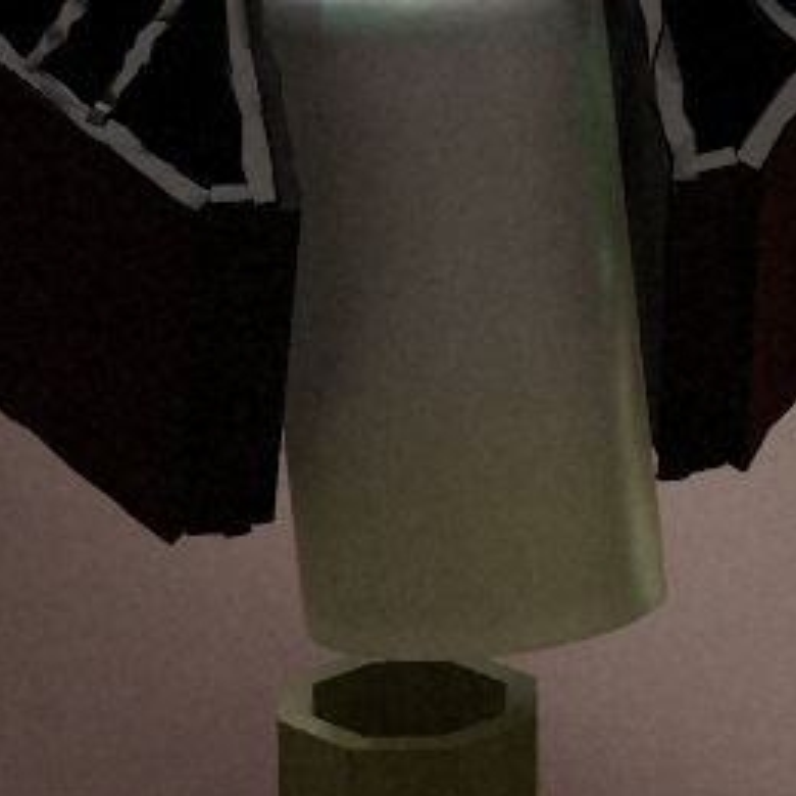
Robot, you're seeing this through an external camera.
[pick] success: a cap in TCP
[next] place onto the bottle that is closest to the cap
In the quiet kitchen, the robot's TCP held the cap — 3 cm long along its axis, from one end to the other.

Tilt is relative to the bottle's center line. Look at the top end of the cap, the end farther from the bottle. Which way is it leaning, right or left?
Left
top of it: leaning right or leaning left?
left
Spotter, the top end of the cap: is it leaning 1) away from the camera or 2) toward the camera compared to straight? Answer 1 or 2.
1
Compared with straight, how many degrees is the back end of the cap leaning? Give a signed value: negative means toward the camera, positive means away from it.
+6°
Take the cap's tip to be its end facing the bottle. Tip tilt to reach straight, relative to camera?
6° away from the camera.
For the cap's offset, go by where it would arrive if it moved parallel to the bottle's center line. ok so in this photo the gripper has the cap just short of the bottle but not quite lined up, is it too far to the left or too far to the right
too far to the right
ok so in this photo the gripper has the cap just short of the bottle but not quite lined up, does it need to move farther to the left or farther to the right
farther to the left
